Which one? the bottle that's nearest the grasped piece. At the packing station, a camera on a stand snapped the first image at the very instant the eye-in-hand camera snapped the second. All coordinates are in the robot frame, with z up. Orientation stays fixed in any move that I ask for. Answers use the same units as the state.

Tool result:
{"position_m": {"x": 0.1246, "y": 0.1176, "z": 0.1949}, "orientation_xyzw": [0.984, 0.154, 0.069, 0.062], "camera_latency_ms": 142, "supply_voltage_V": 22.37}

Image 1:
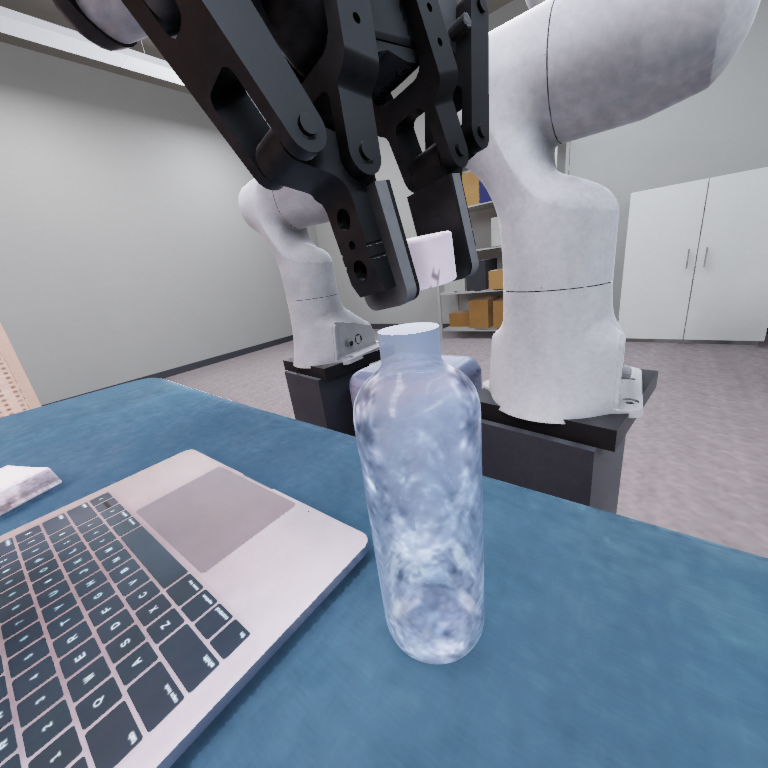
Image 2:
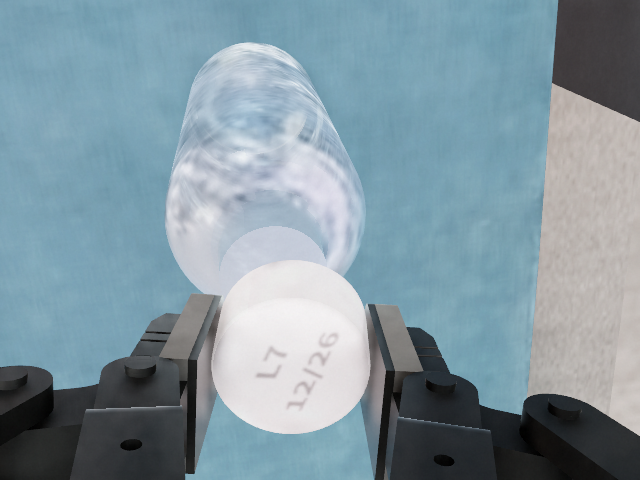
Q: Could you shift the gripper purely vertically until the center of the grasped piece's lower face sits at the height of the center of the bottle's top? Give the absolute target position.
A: {"x": 0.1246, "y": 0.1176, "z": 0.1779}
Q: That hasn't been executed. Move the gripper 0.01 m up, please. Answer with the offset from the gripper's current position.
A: {"x": 0.0000, "y": 0.0000, "z": 0.0100}
